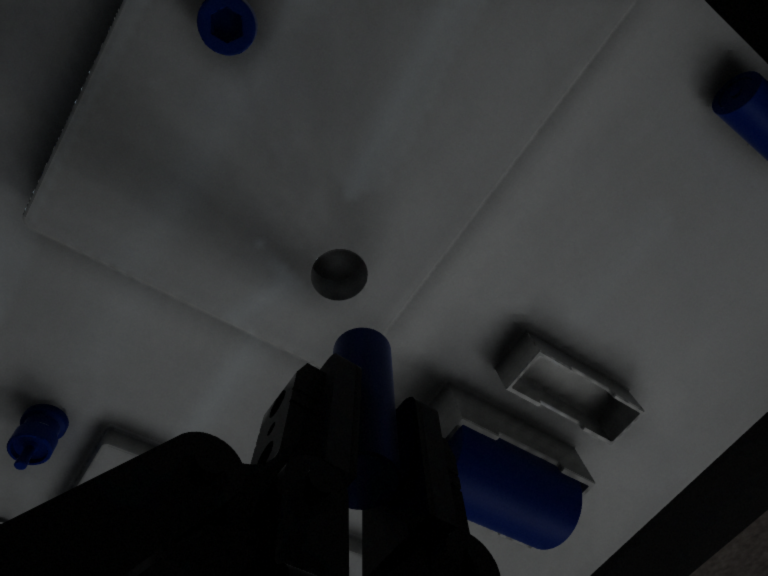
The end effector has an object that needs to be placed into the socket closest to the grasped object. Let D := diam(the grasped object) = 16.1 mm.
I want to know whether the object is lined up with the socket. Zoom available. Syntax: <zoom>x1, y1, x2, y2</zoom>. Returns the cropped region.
<zoom>180, 180, 540, 540</zoom>
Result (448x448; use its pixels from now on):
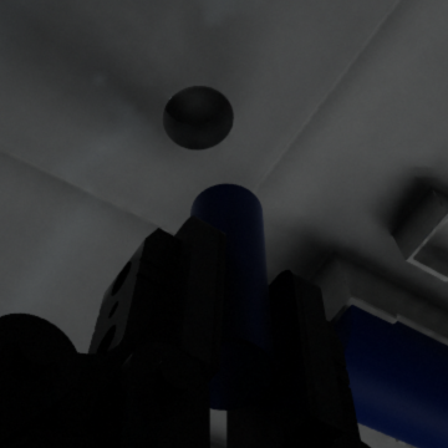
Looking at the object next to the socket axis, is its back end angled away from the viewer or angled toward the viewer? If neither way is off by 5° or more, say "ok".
ok
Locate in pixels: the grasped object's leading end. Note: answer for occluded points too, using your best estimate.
(226, 213)
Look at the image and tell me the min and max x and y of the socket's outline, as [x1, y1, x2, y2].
[162, 86, 233, 149]
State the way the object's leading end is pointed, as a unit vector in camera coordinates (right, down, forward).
[-0.03, -0.45, 0.89]
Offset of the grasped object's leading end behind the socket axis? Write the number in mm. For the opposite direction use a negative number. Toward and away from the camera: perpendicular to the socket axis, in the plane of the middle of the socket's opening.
14.1
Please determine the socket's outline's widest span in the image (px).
70
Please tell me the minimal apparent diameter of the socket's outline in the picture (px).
63
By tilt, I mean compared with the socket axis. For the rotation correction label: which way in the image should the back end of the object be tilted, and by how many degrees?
Right, 6°
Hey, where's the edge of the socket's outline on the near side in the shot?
(192, 86)
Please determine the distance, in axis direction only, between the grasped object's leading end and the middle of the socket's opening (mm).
21.3
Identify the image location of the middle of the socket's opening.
(198, 118)
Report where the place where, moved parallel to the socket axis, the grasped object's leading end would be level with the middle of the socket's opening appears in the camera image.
(218, 167)
